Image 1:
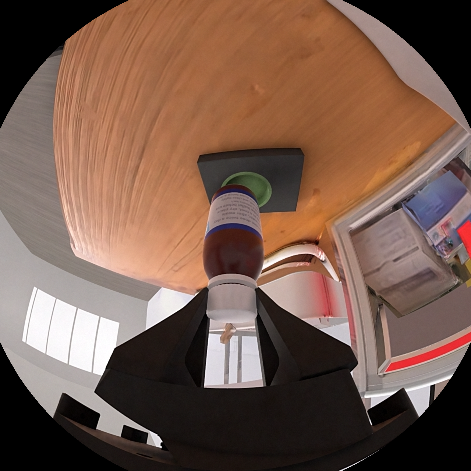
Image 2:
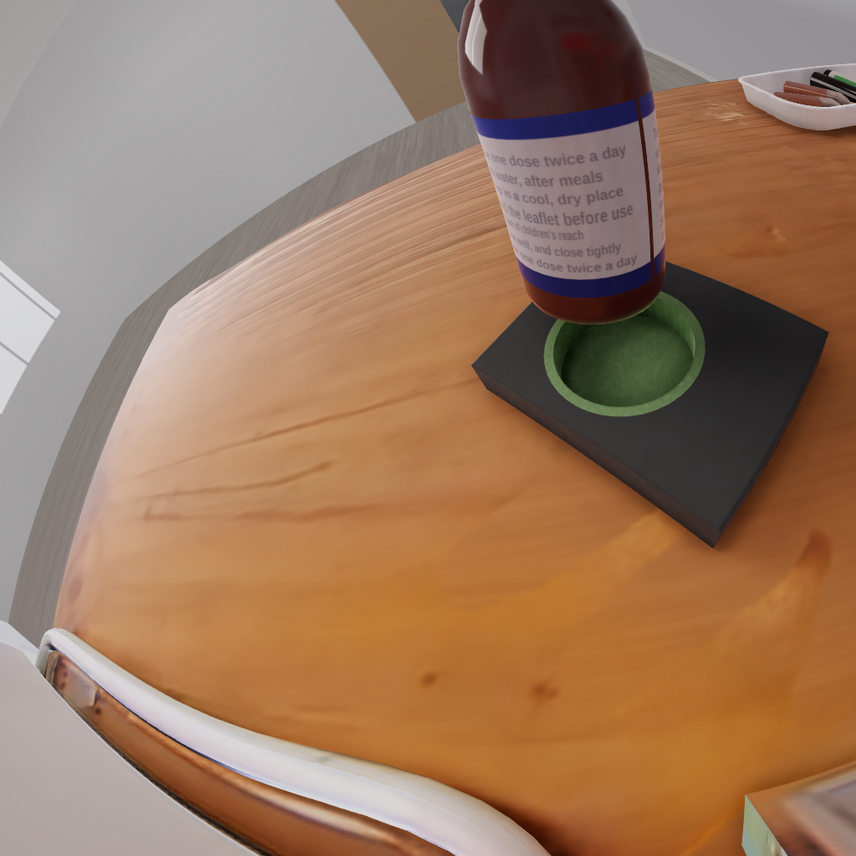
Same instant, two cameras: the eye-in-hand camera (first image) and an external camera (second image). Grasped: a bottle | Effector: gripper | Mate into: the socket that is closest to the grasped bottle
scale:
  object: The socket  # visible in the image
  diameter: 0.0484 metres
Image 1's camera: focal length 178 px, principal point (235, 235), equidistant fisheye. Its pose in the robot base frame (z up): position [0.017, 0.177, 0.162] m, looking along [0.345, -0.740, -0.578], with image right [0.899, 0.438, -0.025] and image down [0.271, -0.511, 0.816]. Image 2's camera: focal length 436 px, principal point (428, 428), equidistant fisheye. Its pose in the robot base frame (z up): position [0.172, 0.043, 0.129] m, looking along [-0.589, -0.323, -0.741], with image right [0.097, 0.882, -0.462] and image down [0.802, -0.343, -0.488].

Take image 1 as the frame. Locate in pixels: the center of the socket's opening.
(246, 192)
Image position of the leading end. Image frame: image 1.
(234, 201)
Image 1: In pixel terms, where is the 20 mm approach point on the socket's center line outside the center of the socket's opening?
(246, 205)
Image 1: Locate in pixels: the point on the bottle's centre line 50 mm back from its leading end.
(233, 239)
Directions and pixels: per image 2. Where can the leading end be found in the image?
(595, 283)
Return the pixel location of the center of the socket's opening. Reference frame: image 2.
(623, 344)
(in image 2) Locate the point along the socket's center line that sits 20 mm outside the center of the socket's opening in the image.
(613, 300)
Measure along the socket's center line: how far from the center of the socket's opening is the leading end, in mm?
18.3 mm
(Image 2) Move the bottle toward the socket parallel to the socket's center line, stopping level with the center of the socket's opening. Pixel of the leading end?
(605, 321)
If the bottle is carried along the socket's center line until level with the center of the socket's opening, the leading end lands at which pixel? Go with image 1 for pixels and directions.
(235, 189)
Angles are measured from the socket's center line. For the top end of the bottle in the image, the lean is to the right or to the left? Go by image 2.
right
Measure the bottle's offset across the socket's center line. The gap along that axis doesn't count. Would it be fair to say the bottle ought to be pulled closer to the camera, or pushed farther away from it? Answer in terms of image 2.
pulled
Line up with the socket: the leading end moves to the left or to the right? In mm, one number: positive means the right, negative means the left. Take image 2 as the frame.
4.4
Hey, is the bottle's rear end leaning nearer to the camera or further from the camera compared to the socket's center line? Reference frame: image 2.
further
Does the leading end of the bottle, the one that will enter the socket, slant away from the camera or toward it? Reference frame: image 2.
toward
